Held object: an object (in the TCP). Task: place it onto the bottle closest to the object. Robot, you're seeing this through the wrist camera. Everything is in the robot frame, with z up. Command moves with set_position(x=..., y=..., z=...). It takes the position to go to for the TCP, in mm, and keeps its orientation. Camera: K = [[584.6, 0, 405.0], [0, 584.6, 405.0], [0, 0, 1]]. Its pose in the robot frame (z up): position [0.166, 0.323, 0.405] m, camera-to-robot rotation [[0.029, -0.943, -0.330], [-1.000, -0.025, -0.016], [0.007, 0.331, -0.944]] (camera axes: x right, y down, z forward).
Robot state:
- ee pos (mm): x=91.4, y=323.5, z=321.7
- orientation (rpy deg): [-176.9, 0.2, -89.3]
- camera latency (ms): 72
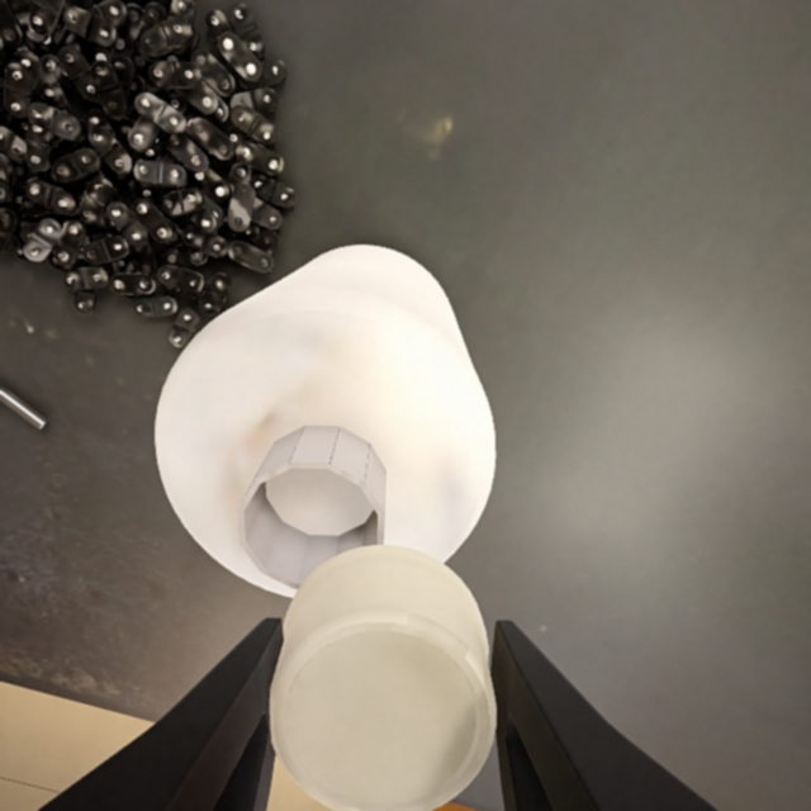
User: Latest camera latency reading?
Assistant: 72 ms
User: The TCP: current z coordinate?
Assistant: 321.7
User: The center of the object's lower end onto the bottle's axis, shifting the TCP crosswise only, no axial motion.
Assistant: set_position(x=106.7, y=340.1, z=321.7)
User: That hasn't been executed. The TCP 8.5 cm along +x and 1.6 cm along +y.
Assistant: set_position(x=176.4, y=339.5, z=321.7)
